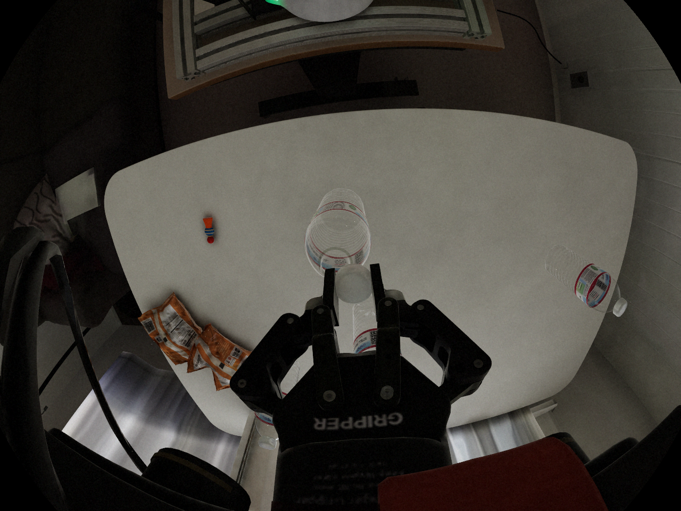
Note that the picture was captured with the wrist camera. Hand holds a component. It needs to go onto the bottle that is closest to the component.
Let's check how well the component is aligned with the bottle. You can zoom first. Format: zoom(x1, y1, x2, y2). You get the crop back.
zoom(310, 230, 410, 330)
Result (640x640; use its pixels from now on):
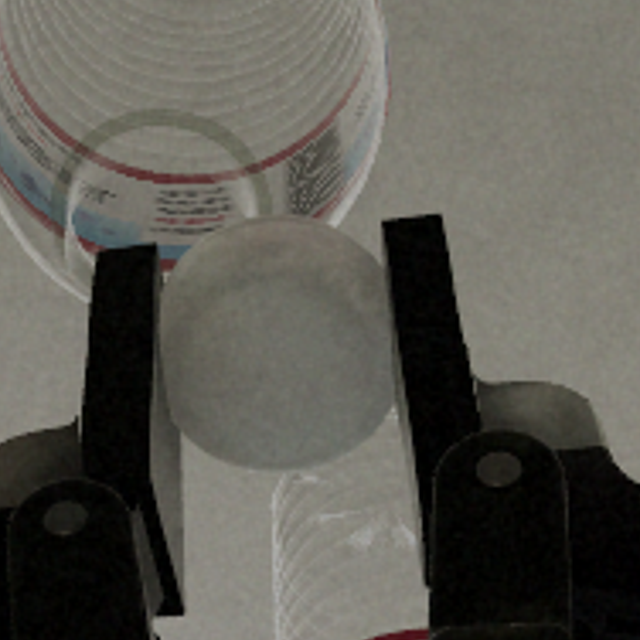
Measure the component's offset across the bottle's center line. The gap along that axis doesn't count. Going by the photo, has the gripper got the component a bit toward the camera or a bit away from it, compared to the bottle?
A bit away from the camera, 5.9 mm.
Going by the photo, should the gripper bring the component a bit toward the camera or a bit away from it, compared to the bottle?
A bit toward the camera, 5.9 mm.
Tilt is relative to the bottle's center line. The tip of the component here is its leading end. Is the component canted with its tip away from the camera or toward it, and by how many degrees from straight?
Tip away from the camera, 6°
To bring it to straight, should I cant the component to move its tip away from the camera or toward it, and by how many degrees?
Tip toward the camera, 6°
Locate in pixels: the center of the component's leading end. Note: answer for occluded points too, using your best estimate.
[277, 328]
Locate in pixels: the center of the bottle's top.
[158, 250]
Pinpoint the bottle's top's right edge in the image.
[253, 251]
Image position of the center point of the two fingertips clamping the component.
[274, 294]
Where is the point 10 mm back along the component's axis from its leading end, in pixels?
[278, 363]
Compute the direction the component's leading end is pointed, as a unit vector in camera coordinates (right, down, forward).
[0.03, -0.29, 0.96]
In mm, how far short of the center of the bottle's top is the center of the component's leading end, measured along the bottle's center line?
8.2 mm
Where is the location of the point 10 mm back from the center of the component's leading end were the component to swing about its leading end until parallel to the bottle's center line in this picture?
[280, 371]
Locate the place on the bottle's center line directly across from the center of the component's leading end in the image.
[155, 282]
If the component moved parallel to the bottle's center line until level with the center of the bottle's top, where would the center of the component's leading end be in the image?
[275, 295]
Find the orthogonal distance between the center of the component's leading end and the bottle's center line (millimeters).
15.2 mm
